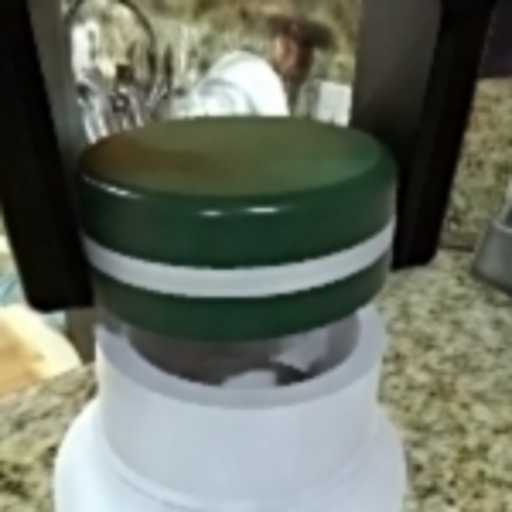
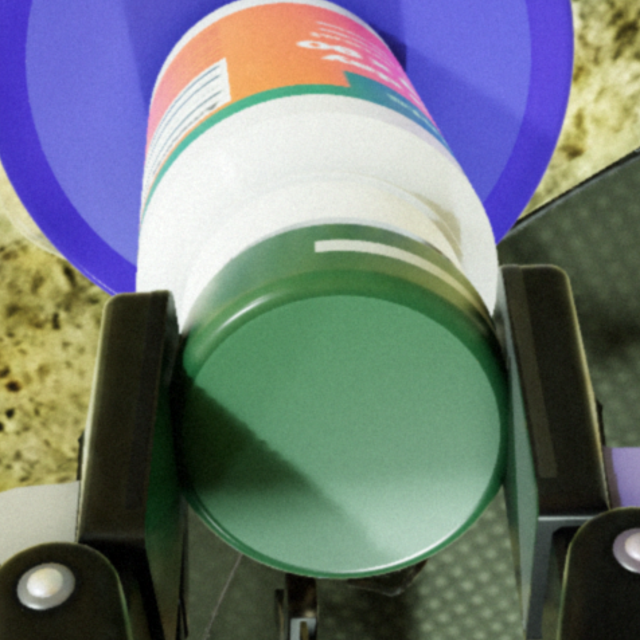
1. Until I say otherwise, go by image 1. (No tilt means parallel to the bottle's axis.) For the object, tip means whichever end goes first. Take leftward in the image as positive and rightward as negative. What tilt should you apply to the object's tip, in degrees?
4.8°
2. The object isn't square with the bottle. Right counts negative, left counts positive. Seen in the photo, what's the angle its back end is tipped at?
4.8°
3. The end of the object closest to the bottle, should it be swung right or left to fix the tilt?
It should be swung left.
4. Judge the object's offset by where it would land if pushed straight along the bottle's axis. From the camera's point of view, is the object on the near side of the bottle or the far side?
The far side.
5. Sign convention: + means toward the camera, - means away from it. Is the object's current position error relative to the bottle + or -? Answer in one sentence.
The error is -.
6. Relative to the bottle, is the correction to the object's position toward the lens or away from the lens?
Toward the lens
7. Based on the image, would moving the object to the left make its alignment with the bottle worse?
Yes
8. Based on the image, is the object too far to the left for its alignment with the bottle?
Yes
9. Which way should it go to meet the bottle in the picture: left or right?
Right
